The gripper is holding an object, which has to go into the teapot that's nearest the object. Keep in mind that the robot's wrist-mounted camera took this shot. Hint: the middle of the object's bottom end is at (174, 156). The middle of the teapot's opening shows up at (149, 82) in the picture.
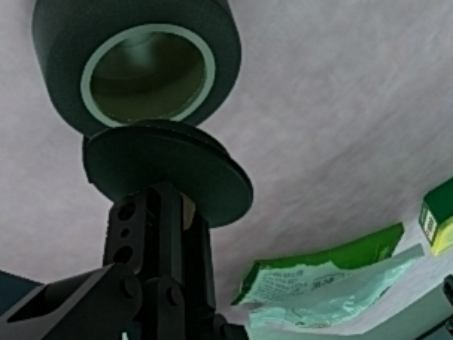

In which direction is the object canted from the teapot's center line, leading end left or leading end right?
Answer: Right
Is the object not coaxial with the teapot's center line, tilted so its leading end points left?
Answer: No
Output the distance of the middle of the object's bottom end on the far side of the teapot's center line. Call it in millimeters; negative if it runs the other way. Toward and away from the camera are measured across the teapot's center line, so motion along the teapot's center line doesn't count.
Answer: 0.1
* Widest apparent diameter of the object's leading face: 118 px
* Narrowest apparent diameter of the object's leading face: 64 px
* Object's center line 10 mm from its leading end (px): (167, 179)
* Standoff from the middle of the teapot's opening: 42.2 mm
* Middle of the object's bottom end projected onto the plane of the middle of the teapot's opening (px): (149, 82)
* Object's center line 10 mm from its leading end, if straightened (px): (181, 177)
